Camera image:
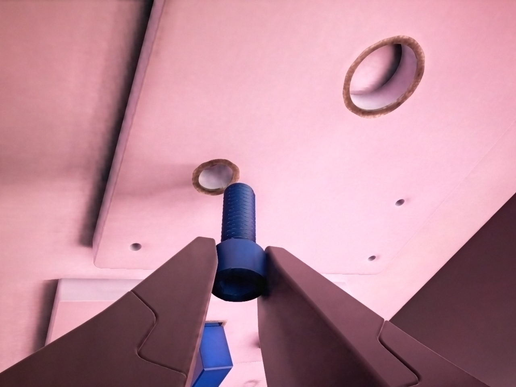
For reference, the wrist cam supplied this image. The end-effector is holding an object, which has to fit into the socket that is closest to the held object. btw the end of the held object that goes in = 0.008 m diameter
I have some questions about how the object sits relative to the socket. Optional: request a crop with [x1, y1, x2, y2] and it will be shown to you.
[150, 140, 330, 320]
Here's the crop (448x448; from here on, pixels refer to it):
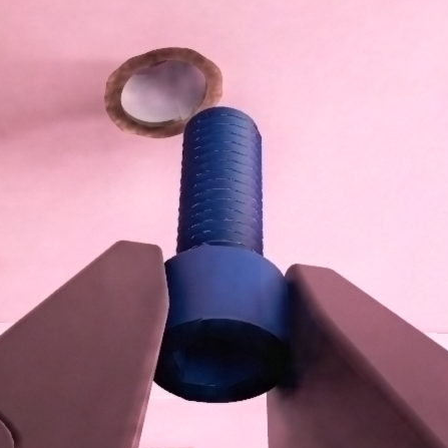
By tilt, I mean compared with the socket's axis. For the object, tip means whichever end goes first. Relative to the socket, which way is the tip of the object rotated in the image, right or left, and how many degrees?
Right, 15.0 degrees
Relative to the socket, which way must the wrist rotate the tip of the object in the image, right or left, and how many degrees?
Left, 15.0 degrees
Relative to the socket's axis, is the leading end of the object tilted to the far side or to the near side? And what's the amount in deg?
Far side, 5.0°
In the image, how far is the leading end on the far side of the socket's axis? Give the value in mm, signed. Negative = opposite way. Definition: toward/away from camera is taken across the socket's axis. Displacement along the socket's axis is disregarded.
1.2
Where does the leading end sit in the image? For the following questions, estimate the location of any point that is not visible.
(222, 135)
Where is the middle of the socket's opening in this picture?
(164, 94)
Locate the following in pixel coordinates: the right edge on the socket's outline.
(206, 79)
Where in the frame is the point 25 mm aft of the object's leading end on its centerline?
(217, 335)
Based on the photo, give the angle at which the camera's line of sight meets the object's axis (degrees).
43.4°
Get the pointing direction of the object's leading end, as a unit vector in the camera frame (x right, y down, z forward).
[-0.02, -0.69, 0.73]
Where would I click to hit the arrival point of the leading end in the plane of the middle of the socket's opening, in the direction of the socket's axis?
(204, 88)
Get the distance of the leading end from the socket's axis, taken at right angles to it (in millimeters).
4.4 mm
